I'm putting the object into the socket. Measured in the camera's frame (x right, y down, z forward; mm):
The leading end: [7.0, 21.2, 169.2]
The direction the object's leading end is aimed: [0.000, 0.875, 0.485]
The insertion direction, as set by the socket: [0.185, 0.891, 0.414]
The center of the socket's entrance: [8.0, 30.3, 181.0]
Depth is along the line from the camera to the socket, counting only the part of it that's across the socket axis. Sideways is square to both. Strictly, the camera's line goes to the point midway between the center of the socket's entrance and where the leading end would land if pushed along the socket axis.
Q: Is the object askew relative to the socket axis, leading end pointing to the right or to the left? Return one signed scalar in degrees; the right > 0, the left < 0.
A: -10

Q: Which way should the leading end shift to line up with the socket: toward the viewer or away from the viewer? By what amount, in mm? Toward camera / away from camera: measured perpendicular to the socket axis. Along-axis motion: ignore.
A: 7.0 mm away

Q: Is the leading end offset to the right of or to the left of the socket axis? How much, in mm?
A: 1.0 mm right

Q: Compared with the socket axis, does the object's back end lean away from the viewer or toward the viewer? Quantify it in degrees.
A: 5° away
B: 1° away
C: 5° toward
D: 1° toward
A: C
